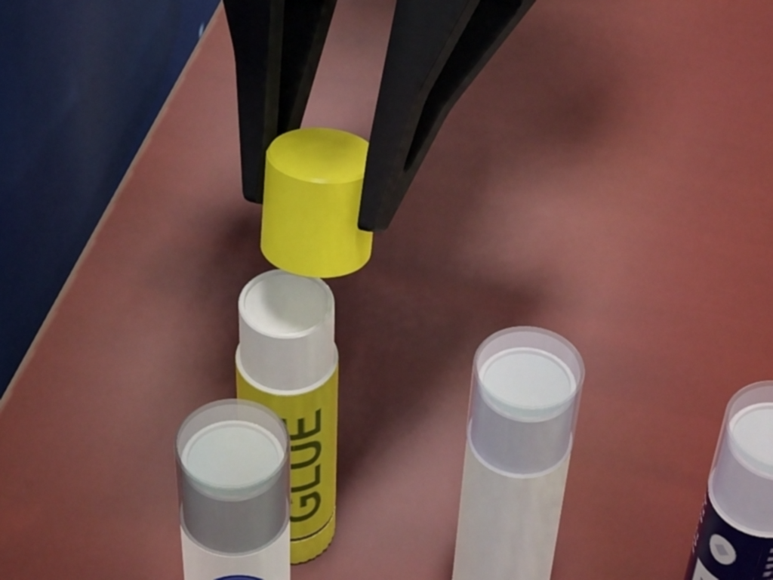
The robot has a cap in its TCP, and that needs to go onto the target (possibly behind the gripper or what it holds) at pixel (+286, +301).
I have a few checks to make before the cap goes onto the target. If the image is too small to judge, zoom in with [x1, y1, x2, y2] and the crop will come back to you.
[190, 110, 480, 400]
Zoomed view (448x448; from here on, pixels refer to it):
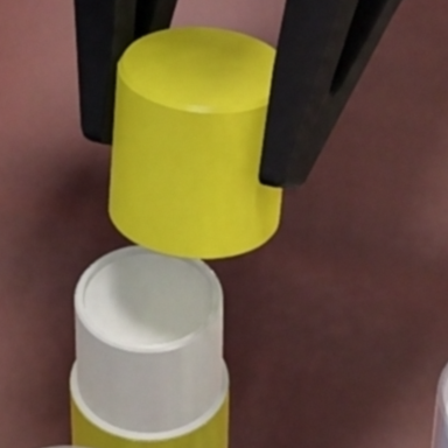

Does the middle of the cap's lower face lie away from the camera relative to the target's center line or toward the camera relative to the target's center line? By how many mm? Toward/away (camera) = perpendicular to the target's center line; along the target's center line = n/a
away, 0.1 mm

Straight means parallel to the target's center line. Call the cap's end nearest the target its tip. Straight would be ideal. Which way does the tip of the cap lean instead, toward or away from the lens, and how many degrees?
Toward the lens, 14°

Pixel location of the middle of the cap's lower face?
x=194, y=214

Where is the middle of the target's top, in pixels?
x=148, y=295

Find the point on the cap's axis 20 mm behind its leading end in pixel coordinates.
x=203, y=95

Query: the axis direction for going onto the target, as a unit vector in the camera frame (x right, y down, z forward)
[-0.03, 0.69, 0.72]

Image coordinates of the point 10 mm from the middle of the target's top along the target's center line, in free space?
x=148, y=249

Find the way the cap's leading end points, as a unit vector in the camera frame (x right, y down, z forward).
[-0.09, 0.84, 0.53]

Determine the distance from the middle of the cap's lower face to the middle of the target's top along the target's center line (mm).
17.5 mm

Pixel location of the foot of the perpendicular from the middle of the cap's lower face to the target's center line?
x=148, y=214

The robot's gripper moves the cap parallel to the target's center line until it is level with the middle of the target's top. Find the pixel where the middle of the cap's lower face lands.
x=193, y=295
